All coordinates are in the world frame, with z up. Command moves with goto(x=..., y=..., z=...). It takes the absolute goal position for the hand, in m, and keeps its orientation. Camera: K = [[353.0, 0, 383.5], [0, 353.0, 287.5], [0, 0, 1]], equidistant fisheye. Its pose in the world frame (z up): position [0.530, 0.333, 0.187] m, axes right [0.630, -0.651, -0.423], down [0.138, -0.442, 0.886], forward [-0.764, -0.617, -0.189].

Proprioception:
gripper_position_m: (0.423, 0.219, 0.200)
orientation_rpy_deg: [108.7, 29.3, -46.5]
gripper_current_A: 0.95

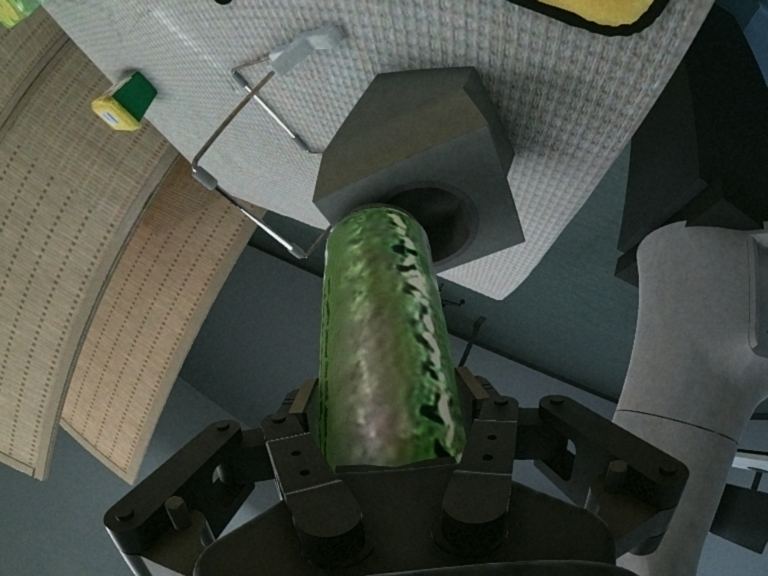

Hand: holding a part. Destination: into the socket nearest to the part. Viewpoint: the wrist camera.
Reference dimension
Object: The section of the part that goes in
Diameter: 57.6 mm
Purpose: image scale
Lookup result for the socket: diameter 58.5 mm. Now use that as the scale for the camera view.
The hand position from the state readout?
(0.423, 0.219, 0.200)

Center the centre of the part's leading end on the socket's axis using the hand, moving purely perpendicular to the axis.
goto(x=0.441, y=0.205, z=0.186)
